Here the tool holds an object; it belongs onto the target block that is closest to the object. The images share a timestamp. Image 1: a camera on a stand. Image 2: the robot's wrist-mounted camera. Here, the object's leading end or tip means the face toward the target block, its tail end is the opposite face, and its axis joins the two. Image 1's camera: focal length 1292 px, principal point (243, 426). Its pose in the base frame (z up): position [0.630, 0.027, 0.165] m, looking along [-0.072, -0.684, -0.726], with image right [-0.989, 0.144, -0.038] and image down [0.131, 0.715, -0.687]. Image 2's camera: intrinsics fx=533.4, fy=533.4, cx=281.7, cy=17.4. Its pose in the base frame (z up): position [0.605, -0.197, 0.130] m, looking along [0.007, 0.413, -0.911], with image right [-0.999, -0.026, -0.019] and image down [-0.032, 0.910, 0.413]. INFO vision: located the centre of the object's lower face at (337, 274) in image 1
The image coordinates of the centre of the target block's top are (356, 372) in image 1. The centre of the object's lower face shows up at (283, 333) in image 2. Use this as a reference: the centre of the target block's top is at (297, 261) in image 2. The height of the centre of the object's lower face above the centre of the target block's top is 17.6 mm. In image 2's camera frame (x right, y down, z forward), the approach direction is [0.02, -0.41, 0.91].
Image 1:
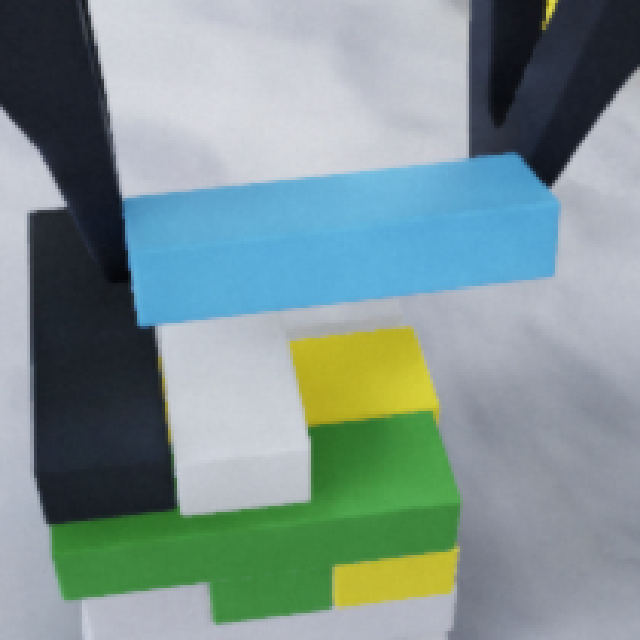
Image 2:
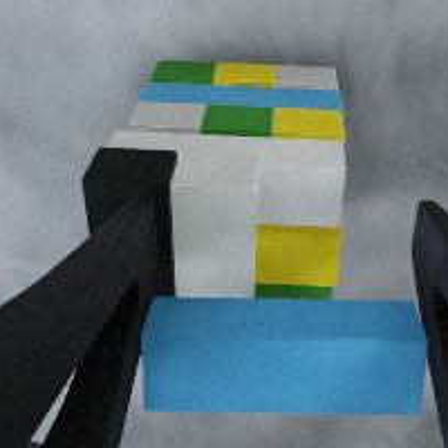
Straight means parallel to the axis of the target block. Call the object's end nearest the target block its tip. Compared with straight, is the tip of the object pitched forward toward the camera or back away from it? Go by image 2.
The tip is pitched back away from the camera.
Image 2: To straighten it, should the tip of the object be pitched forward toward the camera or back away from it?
The tip should be pitched forward toward the camera.
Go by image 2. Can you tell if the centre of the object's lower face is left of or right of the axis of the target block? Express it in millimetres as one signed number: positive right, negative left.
-2.9
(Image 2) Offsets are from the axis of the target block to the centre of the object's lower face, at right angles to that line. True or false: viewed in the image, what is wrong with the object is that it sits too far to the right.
False
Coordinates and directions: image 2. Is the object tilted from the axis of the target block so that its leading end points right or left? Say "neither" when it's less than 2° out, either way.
neither
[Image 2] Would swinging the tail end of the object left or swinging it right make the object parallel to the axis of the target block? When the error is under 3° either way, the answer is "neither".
neither
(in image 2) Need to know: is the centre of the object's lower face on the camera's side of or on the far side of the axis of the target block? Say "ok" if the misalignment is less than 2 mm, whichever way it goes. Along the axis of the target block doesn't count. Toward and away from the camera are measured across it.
ok
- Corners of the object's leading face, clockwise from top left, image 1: (129, 269), (513, 224), (556, 279), (139, 329)
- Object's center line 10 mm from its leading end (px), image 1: (335, 200)
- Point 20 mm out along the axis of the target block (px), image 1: (360, 257)
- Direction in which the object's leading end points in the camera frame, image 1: [0.06, 0.83, 0.55]
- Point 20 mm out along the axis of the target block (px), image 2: (297, 346)
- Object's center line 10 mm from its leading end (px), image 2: (283, 376)
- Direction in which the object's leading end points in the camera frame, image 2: [0.00, -0.19, 0.98]
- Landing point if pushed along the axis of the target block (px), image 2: (284, 260)
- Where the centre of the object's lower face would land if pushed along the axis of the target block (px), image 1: (335, 374)
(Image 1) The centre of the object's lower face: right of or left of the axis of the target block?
Left
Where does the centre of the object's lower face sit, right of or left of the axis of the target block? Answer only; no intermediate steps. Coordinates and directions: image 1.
Left
